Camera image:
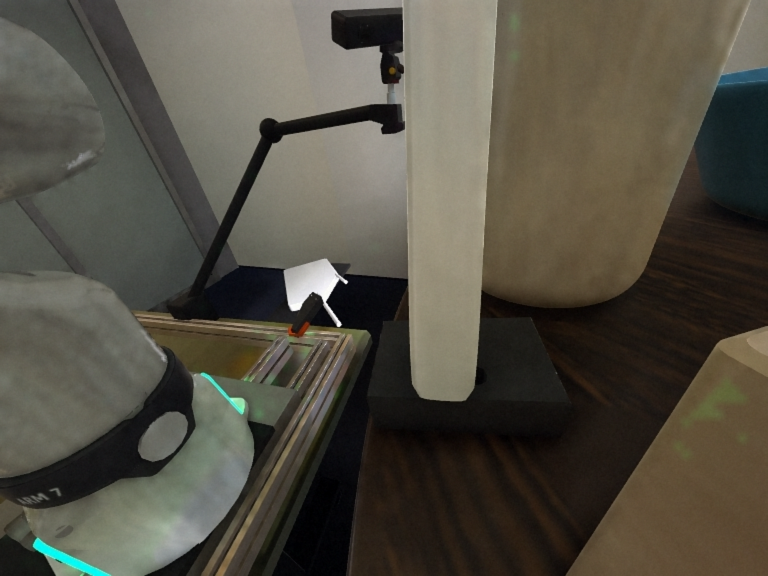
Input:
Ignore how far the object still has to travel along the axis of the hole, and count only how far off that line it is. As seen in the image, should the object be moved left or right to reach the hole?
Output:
Right
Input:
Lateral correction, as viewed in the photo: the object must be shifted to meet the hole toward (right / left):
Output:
Right
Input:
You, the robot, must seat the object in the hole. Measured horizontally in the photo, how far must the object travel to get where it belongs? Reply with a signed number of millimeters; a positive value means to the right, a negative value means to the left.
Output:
+2.2 mm
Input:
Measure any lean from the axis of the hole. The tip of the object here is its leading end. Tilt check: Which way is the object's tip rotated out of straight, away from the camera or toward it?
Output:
The tip is rotated 3° away from the camera.
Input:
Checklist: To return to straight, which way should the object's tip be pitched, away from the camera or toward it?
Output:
The tip should be pitched 3° toward the camera.
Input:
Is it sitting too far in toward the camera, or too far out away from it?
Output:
Too far in toward the camera
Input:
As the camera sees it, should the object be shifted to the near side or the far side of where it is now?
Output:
the far side
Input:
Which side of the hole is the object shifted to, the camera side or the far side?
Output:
The camera side, 8.3 mm.
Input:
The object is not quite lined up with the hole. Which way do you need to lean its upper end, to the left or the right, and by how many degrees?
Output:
To the left, 3°
